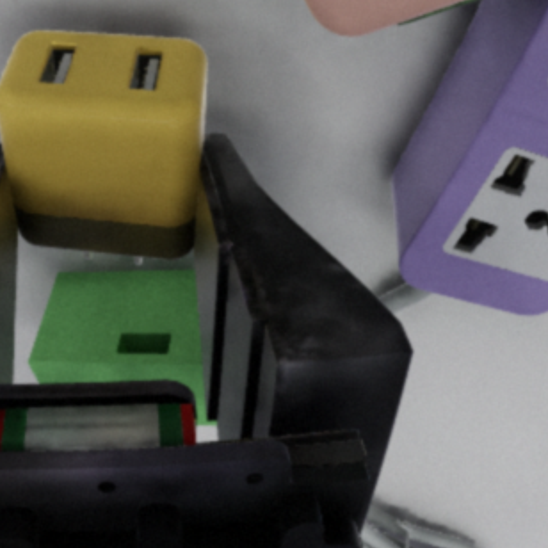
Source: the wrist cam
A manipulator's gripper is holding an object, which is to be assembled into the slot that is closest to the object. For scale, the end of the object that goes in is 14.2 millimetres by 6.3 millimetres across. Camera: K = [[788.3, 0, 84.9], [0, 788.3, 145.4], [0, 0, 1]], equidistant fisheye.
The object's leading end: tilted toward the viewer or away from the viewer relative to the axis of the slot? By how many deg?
Away, 9°
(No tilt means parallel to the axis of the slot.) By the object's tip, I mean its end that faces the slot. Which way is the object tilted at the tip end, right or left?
Left
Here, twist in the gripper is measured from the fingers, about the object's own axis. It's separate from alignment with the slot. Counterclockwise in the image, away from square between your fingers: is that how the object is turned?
No
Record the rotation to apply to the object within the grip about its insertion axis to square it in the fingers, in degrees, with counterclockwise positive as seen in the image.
+11°
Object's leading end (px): x=114, y=257
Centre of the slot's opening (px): x=143, y=343
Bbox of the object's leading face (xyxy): [85, 246, 143, 268]
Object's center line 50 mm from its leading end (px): x=104, y=108
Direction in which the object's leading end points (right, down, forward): [0.07, 0.72, 0.69]
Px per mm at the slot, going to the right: 3.5
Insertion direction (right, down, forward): [0.26, 0.78, 0.57]
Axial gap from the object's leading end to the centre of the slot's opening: 35.9 mm
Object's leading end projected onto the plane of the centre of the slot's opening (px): x=143, y=342
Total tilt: 13°
